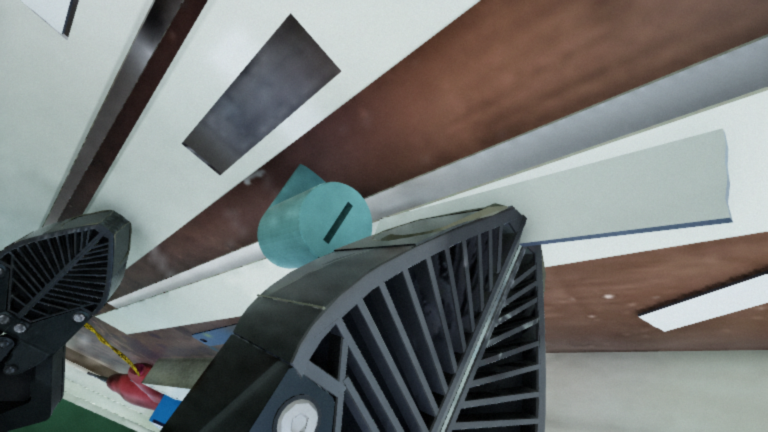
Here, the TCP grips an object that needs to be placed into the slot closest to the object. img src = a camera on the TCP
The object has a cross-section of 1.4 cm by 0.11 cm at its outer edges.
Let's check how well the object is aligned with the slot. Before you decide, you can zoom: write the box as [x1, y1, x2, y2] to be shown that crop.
[270, 170, 440, 340]
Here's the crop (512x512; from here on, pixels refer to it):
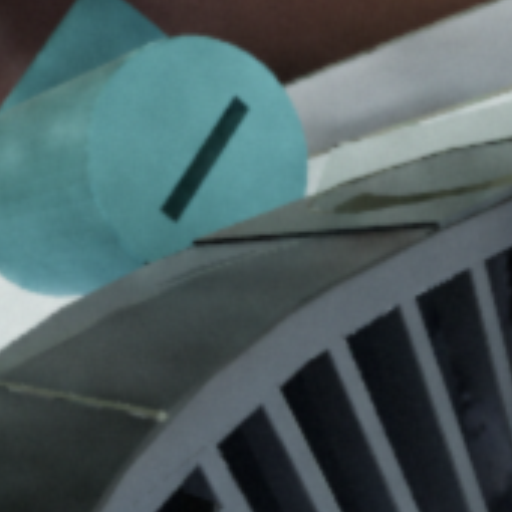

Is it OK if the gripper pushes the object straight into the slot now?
Not yet. Turn the object 8 degrees clockwise, as seen from its rear end. Shift the object 7.5 mm up in the image and 1.5 mm closer to the camera. Then push it straight in.

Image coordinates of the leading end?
[310, 215]

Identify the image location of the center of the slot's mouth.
[206, 157]

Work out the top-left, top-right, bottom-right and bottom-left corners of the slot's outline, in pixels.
[235, 95], [249, 108], [176, 223], [159, 210]

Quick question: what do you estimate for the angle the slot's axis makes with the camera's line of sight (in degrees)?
31

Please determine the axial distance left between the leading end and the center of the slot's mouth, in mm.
13.7

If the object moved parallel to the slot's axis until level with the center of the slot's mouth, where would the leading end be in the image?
[234, 227]
